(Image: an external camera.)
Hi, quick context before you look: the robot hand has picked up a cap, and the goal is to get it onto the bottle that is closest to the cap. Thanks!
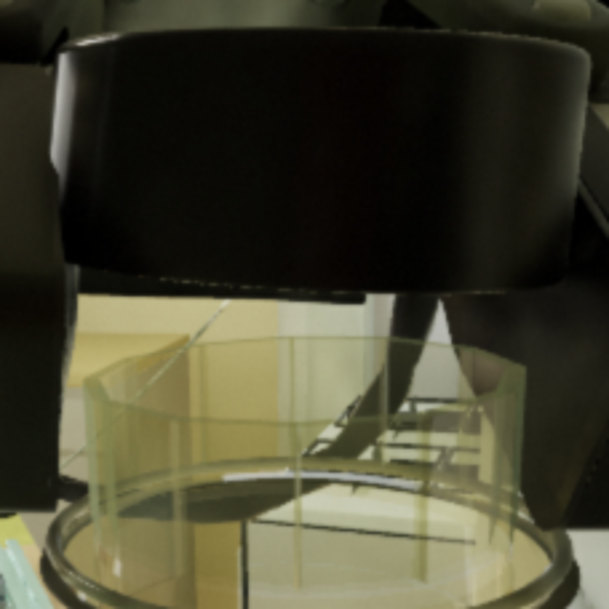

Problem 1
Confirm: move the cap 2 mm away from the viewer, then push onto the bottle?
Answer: No. That move goes the wrong way. Swing the cap's upper end 6° to the left, pivoting on its bottom. Move the cap 2 mm toward the viewer. Then push it straight on.
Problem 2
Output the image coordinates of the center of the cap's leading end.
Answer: (287, 260)
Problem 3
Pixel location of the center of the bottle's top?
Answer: (292, 372)
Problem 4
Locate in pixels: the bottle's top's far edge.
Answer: (292, 335)
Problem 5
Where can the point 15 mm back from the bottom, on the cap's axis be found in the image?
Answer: (307, 64)
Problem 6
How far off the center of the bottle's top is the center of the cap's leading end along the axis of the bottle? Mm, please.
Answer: 9 mm
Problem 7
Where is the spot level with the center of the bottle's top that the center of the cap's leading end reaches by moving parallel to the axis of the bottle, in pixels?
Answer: (288, 368)
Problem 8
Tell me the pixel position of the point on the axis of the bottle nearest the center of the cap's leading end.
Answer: (291, 263)
